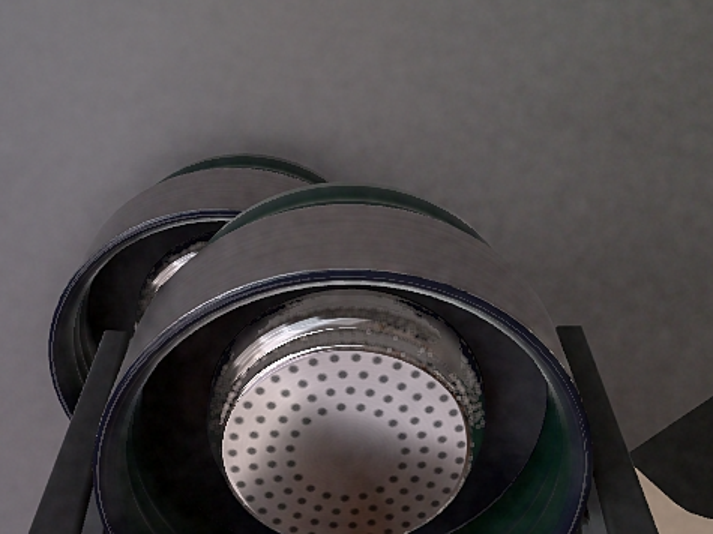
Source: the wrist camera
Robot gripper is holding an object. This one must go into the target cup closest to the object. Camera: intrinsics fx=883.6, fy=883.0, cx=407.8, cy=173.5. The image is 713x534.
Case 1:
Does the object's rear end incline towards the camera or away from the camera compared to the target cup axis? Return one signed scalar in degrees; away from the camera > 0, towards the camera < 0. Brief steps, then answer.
If it were straight, the object would be seen about 34° from end-on
It's seen about 34° from end-on
Its rear end leans 34 - 34 = 0°
=> 0
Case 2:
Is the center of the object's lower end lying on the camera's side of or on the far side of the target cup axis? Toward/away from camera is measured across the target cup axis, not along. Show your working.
Leading end at [348, 335], target cup at [230, 368]
Gap along the axis ≈ 11.3 mm
Pushed straight in, it lands at [348, 300]
Its miss has a component of 80.0 px towards the camera
Scale that way ≈ 4.44 px/mm
Offset = 80.0 / 4.44 = 18.0 mm
=> Camera's side
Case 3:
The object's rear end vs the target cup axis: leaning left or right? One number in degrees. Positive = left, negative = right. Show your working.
Leading end at [348, 335]
30 mm back along its center line: [347, 452]
If it were straight, that would be at [346, 454]
The difference has a component of 1.4 px right
At about 6.93 px/mm, that's 1.4 / 6.93 = 0.2 mm
Its rear end leans asin(0.2 / 30) = 0° that way
=> 0
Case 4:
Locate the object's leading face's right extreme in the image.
[513, 351]
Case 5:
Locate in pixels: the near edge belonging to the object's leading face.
[372, 181]
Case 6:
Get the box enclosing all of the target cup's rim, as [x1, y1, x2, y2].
[57, 219, 397, 497]
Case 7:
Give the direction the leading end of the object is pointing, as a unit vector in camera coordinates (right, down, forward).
[-0.06, -0.40, 0.92]
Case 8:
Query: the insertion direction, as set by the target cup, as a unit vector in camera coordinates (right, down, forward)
[-0.05, -0.40, 0.91]
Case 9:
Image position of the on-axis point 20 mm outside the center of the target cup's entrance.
[214, 439]
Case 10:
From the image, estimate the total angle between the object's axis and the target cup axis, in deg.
1°
